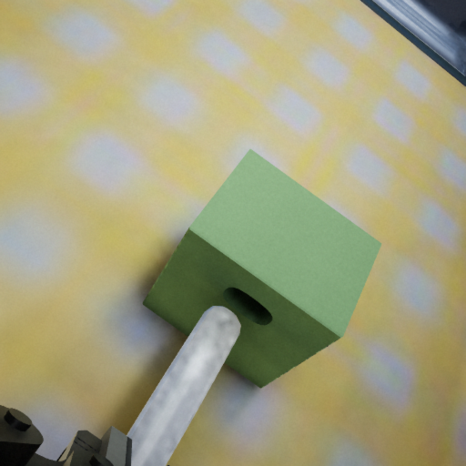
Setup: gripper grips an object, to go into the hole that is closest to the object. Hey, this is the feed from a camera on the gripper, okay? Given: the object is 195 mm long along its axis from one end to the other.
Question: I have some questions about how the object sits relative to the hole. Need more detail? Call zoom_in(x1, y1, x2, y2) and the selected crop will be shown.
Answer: zoom_in(80, 230, 280, 430)
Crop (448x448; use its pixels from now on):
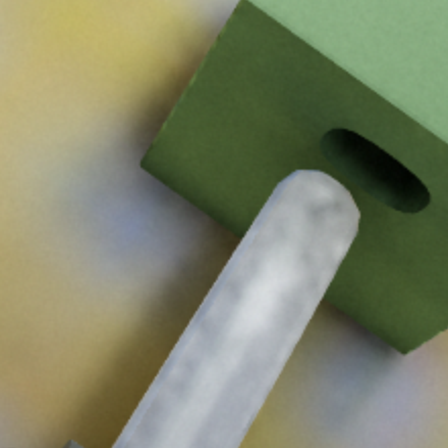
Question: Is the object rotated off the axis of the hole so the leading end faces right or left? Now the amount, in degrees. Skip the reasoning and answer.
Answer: 1.0 deg right
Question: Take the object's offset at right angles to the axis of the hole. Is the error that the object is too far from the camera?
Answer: Yes
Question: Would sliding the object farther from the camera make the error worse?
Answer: Yes
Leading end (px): x=334, y=182
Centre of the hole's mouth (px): x=374, y=171
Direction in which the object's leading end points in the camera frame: [0.47, -0.65, 0.61]
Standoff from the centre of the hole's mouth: 3 mm
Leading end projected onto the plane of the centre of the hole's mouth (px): x=344, y=166
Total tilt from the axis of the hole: 1.3 deg
